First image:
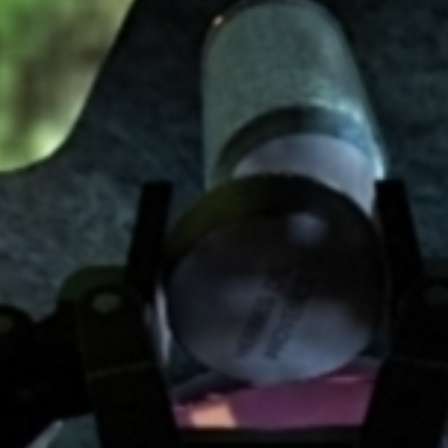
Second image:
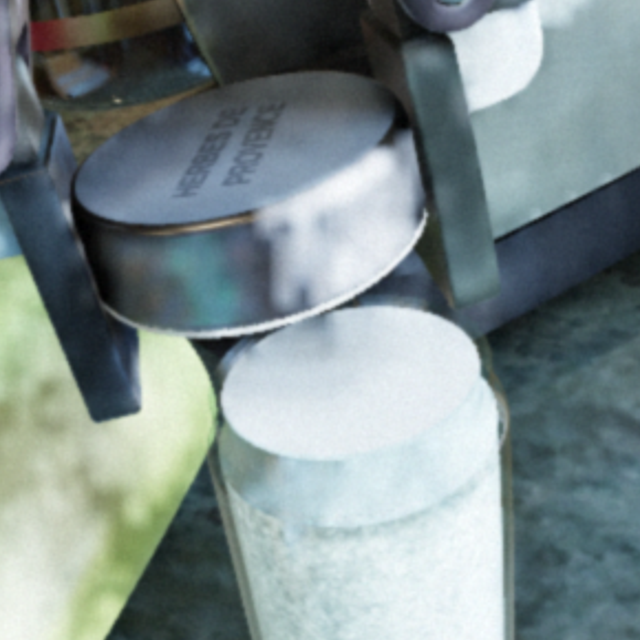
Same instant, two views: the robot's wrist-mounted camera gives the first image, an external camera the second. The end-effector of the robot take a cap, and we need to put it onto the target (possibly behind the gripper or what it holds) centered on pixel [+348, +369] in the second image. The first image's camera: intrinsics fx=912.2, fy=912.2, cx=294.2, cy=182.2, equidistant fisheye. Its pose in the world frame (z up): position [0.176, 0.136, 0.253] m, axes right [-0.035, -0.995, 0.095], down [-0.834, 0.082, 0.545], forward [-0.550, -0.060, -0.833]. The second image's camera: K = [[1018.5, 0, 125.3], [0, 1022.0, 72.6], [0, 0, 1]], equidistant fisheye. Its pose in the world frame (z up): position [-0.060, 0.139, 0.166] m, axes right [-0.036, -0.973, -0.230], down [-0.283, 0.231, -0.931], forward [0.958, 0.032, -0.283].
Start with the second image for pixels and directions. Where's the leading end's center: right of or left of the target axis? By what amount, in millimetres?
left, 9 mm
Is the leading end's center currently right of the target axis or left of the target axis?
left
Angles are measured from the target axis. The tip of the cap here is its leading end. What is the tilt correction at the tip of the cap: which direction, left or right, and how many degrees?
Left, 3°
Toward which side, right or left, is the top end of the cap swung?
left
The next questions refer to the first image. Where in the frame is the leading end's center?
(273, 261)
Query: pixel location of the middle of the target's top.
(303, 205)
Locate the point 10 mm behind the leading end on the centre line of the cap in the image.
(274, 293)
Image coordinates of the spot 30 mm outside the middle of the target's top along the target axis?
(318, 289)
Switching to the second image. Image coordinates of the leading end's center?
(259, 238)
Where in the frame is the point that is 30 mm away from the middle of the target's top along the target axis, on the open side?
(316, 177)
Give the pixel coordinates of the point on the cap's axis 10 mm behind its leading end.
(241, 171)
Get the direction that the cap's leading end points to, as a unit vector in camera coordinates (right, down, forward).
[0.28, 0.92, 0.28]
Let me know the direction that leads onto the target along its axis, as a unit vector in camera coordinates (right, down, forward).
[0.23, 0.93, 0.28]
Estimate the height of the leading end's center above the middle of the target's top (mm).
22 mm
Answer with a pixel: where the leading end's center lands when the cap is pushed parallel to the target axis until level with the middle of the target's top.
(287, 376)
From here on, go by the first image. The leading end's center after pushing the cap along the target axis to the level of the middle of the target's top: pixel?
(265, 200)
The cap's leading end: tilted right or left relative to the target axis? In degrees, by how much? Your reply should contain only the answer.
right, 3 deg
